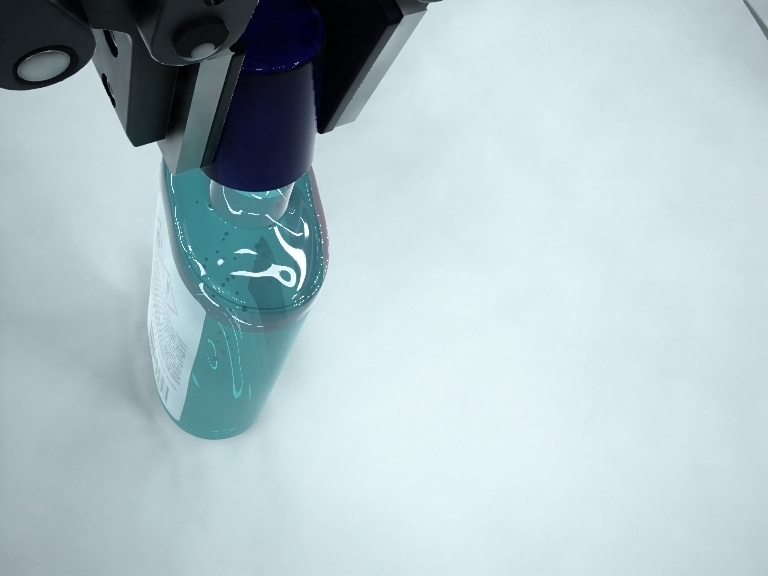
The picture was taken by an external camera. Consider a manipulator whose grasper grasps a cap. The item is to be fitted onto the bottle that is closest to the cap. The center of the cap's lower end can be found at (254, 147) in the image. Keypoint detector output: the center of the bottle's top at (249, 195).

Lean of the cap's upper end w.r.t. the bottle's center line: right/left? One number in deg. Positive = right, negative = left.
-9.6

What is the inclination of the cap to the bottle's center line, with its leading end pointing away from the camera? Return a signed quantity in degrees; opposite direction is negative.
-7.6

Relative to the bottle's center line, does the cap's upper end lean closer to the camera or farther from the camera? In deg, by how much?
farther, 7.6°

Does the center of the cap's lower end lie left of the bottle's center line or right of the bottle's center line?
left
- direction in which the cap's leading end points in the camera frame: [-0.12, 0.58, 0.80]
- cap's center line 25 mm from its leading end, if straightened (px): (276, 53)
